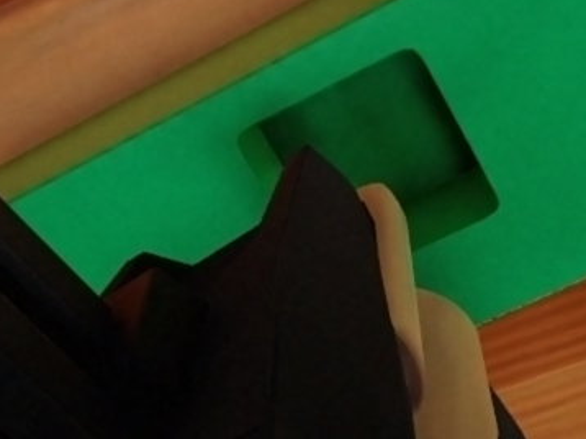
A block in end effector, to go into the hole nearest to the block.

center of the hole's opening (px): [369, 173]
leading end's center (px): [338, 302]
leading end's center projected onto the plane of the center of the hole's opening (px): [335, 226]

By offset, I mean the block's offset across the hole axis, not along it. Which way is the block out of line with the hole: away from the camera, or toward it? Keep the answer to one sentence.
It is out of line away from the camera.

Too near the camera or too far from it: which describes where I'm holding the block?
Too far from it.

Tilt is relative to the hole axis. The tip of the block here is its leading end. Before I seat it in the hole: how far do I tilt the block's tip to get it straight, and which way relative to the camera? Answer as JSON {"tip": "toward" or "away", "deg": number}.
{"tip": "away", "deg": 4}

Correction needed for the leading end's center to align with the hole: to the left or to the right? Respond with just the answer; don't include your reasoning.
right

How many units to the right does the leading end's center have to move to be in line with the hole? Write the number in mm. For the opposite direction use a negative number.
4.9

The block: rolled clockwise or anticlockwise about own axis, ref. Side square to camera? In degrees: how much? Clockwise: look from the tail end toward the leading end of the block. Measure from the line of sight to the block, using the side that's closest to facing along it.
anticlockwise, 29°
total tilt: 4°
